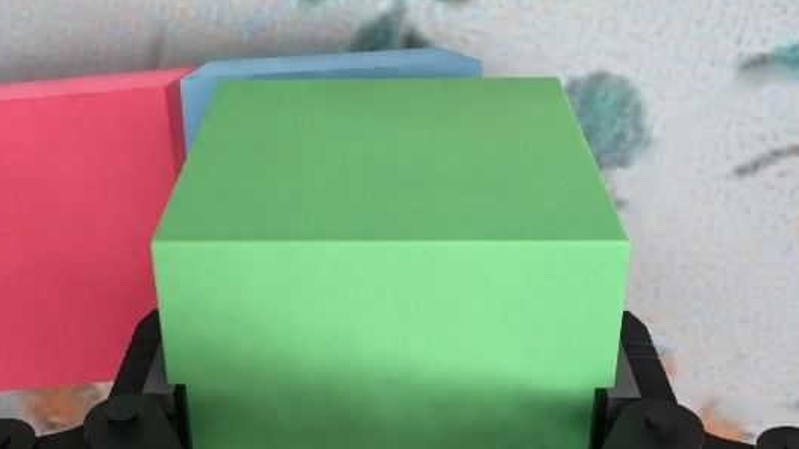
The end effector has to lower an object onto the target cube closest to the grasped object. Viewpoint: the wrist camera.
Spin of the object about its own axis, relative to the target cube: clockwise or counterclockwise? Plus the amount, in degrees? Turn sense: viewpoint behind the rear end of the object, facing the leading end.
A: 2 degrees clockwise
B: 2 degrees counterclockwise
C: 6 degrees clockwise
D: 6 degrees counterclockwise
A
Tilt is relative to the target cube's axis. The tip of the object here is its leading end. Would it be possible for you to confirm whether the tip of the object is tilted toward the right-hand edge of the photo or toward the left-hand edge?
It is tilted toward the right-hand edge.
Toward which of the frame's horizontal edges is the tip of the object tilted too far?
Toward the top edge
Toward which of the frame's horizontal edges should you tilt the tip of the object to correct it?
Toward the bottom edge
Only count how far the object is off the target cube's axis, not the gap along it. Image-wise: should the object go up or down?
Down
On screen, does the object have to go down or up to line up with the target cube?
Down
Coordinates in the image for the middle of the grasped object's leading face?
(387, 225)
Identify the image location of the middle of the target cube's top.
(339, 216)
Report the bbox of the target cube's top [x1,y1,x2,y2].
[177, 58, 492, 366]
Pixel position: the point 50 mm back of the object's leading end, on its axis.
(387, 356)
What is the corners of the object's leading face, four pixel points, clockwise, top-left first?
(218, 79), (559, 76), (537, 354), (241, 352)
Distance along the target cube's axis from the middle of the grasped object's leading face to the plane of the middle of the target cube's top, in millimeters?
Unclear when looking along the axis: roughly 0 to 24 mm. A side view would settle it.
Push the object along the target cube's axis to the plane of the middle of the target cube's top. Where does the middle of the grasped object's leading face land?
(383, 213)
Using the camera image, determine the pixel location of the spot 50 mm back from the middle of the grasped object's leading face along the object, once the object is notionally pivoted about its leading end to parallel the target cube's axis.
(408, 286)
